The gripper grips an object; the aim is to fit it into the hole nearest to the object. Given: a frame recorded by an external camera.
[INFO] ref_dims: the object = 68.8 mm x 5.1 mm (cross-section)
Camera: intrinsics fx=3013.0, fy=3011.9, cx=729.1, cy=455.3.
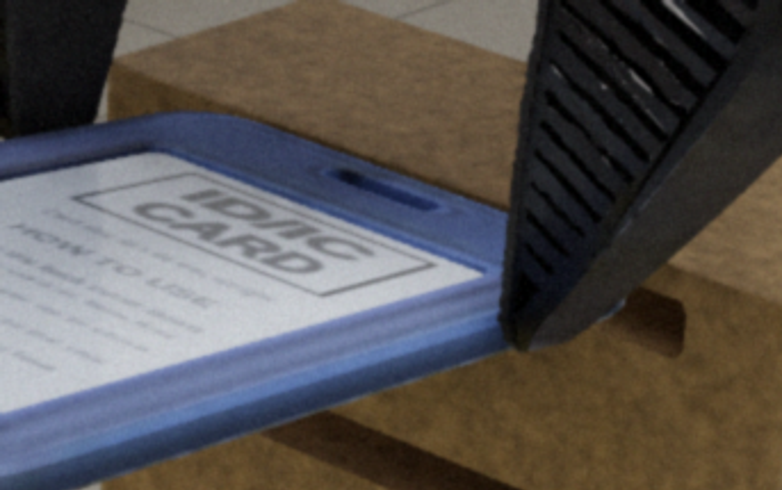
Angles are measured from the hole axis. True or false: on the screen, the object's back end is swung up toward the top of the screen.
True

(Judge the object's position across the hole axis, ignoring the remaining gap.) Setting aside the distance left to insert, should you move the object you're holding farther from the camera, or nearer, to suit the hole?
Farther

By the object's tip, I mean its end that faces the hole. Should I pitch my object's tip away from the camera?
No.

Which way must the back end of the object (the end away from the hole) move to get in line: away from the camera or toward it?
Away from the camera

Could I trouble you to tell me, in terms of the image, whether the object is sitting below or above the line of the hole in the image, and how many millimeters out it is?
Above, 6 mm

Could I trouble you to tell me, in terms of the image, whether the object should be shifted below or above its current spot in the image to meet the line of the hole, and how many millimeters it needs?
Below, 6 mm
